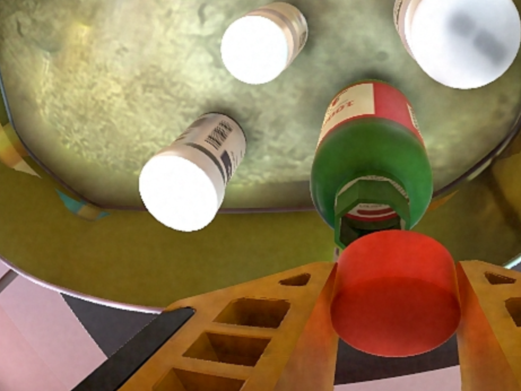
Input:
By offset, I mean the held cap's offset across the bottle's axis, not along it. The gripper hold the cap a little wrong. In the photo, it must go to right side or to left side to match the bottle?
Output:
Left side

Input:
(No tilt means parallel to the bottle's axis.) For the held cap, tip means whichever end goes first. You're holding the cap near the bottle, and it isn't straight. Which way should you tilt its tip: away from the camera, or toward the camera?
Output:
away

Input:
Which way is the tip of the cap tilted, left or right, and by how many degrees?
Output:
Right, 3.6 degrees

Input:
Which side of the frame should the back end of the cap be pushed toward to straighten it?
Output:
Right

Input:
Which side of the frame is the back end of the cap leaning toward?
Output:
Left

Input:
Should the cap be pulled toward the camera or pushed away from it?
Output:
pushed

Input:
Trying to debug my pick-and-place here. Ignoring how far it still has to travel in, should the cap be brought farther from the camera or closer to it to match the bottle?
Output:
Farther

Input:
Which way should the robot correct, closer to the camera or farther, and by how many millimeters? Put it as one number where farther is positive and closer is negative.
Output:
+2.9 mm
